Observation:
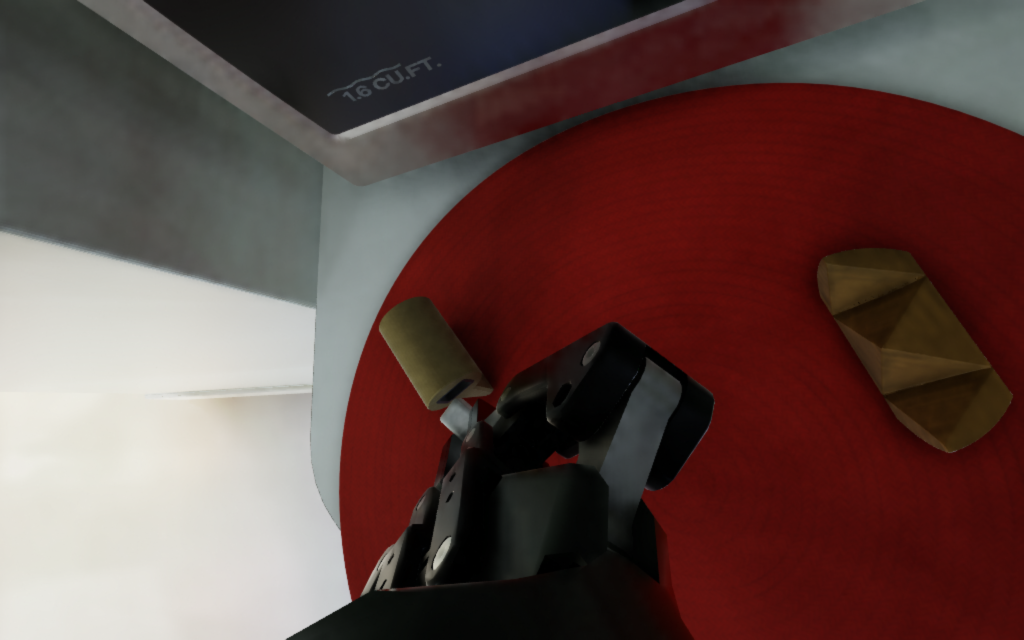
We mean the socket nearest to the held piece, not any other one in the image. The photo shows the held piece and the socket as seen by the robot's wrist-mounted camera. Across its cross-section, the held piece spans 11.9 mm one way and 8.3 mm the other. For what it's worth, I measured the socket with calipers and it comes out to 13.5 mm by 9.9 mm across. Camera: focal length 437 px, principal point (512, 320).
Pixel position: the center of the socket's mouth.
(455, 391)
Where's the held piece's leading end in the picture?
(449, 408)
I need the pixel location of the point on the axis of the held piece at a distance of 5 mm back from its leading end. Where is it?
(458, 415)
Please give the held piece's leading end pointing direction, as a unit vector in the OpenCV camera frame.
[-0.76, -0.58, 0.30]
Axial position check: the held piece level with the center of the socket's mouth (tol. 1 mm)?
No
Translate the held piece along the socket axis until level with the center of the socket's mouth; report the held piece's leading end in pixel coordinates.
(444, 399)
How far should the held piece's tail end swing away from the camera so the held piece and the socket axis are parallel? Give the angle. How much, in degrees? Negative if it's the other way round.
1
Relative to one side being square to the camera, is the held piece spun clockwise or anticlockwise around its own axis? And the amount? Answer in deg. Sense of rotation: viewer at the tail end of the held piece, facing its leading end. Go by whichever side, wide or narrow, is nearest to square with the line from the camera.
17 degrees anticlockwise
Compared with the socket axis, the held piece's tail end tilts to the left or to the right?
Right
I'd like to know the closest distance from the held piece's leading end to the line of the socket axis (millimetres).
6
